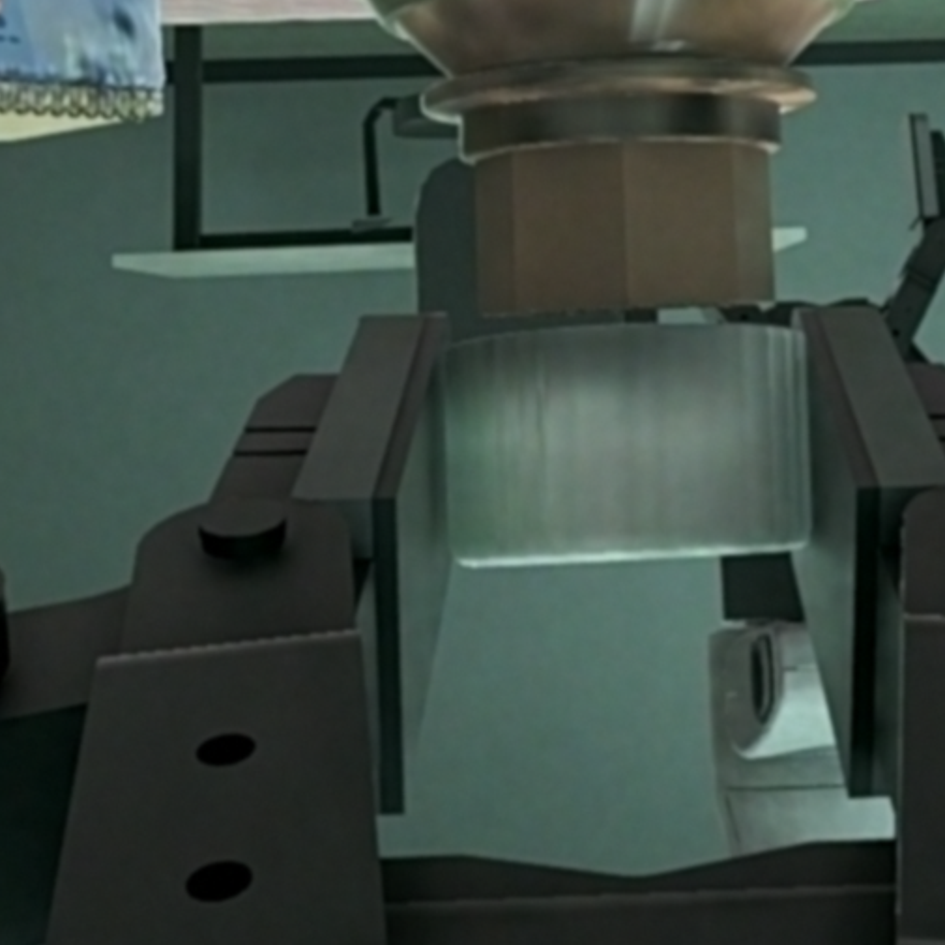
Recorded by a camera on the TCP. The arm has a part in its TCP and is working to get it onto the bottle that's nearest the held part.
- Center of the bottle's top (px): [628, 309]
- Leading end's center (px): [627, 343]
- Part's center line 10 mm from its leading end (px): [630, 472]
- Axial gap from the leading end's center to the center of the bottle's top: 2.7 mm
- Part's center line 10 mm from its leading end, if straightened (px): [631, 472]
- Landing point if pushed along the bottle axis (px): [626, 309]
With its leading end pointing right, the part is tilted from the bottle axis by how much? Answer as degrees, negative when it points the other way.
0
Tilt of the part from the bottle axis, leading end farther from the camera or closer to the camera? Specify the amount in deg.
6° farther
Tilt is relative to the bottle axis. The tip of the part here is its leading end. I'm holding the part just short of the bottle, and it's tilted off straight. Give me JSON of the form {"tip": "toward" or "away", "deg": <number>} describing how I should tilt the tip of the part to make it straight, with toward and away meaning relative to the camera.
{"tip": "toward", "deg": 6}
